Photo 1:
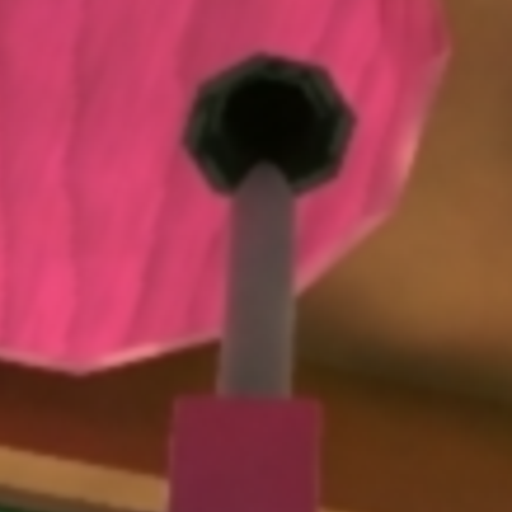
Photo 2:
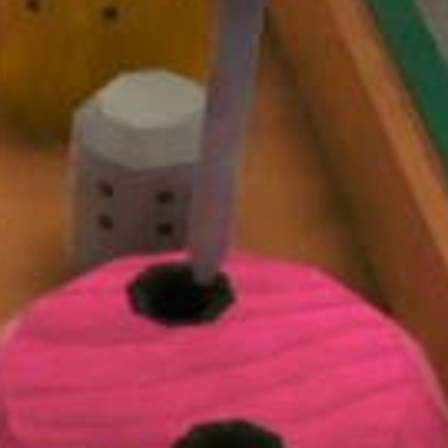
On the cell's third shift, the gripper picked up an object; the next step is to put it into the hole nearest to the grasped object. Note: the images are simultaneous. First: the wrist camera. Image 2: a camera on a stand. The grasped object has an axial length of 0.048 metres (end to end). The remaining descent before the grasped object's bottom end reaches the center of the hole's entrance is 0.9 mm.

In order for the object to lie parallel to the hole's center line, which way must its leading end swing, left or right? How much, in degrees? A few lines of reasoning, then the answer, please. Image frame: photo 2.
Leading end at (203, 281)
30 mm back along its center line: (238, 18)
If it were straight, that would be at (208, 6)
The difference has a component of 30.6 px right
At about 11.55 px/mm, that's 30.6 / 11.55 = 2.6 mm
Its rear end leans asin(2.6 / 30) = 5° that way, so its leading end points left
Answer: 5° right
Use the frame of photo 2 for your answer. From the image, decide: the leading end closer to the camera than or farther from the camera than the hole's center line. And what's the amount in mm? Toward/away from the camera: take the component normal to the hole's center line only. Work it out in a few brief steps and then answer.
Photo 2: leading end at (203, 281), hole at (179, 293)
Photo 1: leading end at (265, 171), hole at (269, 130)
Let g be the gap along the axis, d the offset away from photo 2's camera, and s the offset to the right in photo 2
s ≈ 2.2 mm
In photo 2 it looks 1.2 mm out along the axis: 0.79 g + 0.61 d = 1.2
In photo 1 it looks -0.6 mm across the axis (right is positive): 0.83 d - 0.56 s = -0.6
Solving: g = 0.9 mm, d = 0.8 mm
Answer: 0.8 mm farther
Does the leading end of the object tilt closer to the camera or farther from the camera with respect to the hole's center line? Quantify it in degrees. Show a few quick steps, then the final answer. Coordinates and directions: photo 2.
If it were straight, the object would be seen about 53° from end-on
It's seen about 50° from end-on
Its rear end leans 53 - 50 = 3° closer to the camera, so its leading end points farther from the camera
Answer: 3° farther
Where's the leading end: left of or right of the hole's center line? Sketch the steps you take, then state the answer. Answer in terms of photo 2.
Leading end at (203, 281), hole at (179, 293)
Gap along the axis ≈ 0.9 mm
Pushed straight in, it lands at (203, 288)
Its miss has a component of 23.2 px right
Scale that way ≈ 10.53 px/mm
Offset = 23.2 / 10.53 = 2.2 mm
Answer: right
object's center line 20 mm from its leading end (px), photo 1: (255, 363)
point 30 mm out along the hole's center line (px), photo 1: (307, 401)
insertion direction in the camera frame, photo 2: [0.03, 0.76, 0.65]
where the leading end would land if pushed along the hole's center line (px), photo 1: (264, 164)
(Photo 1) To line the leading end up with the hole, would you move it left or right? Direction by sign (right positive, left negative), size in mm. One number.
0.6
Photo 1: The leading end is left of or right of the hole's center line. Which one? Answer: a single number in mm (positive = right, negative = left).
-0.6
